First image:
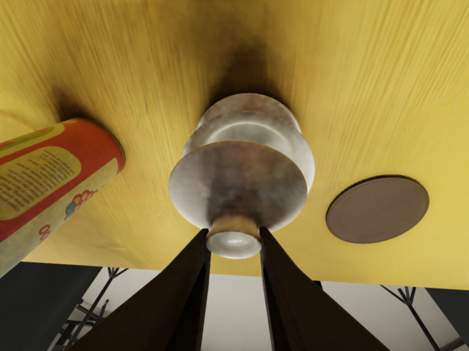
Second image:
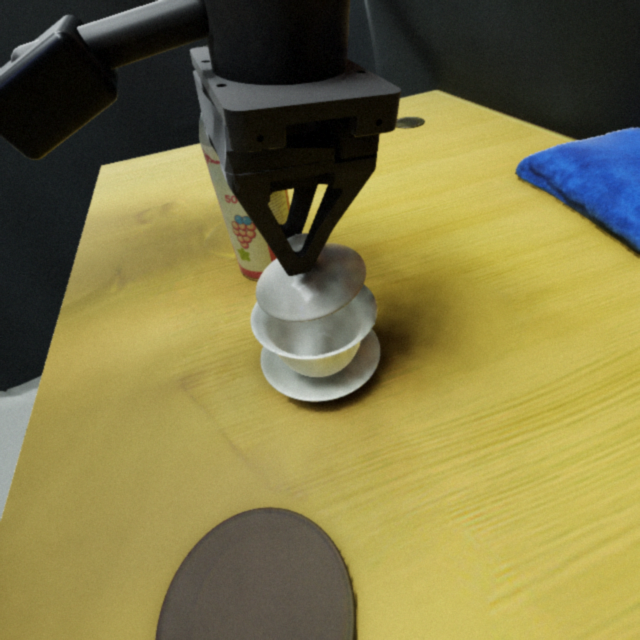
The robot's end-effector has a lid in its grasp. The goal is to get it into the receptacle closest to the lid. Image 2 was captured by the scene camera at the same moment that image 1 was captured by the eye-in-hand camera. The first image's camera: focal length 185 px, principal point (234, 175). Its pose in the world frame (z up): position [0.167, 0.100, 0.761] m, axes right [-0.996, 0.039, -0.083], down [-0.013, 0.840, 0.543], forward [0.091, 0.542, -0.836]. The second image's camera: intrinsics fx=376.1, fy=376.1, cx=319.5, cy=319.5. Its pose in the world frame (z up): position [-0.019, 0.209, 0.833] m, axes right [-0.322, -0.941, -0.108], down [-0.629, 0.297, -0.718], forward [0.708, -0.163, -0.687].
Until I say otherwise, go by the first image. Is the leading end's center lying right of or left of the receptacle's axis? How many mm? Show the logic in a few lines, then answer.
Leading end at (236, 198), receptacle at (245, 178)
Gap along the axis ≈ 22.3 mm
Pushed straight in, it lands at (239, 176)
Its miss has a component of 6.8 px left
Scale that way ≈ 1.51 px/mm
Offset = 6.8 / 1.51 = 4.5 mm
=> left, 4.5 mm

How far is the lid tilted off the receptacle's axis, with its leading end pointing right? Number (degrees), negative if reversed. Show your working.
Leading end at (236, 198)
20 mm back along its center line: (234, 229)
If it were straight, that would be at (233, 225)
The difference has a component of 1.2 px right
At about 2.12 px/mm, that's 1.2 / 2.12 = 0.6 mm
Its back end leans asin(0.6 / 20) = 2° that way, so its leading end points left
=> -2

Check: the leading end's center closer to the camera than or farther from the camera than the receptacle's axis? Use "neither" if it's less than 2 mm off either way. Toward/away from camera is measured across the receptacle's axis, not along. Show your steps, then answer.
The first image: leading end at (236, 198), receptacle at (245, 178)
The second image: leading end at (310, 280), receptacle at (313, 310)
Let g be the gap along the axis, d the offset away from the first image's camera, and s the offset to the right in the first image
s ≈ -4.5 mm
In the first image it looks 11.0 mm out along the axis: 0.56 g + 0.83 d + 0.03 s = 11.0
In the second image it looks 19.7 mm out along the axis: 0.75 g - 0.08 d - 0.66 s = 19.7
Solving: g = 22.1 mm, d = -1.5 mm
=> neither

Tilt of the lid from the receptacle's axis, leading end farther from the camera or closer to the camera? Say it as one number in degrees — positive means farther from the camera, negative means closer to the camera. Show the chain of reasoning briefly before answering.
If it were straight, the lid would be seen about 40° from end-on
It's seen about 48° from end-on
Its back end leans 48 - 40 = 8° farther from the camera, so its leading end points closer to the camera
=> -8

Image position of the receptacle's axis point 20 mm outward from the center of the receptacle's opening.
(244, 198)

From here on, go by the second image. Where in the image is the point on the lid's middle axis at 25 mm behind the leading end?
(299, 250)

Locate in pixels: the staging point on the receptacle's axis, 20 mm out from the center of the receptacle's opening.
(309, 287)

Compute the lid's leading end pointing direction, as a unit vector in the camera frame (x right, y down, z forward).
[0.23, 0.66, 0.72]

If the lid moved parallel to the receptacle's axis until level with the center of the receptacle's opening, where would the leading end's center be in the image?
(314, 305)
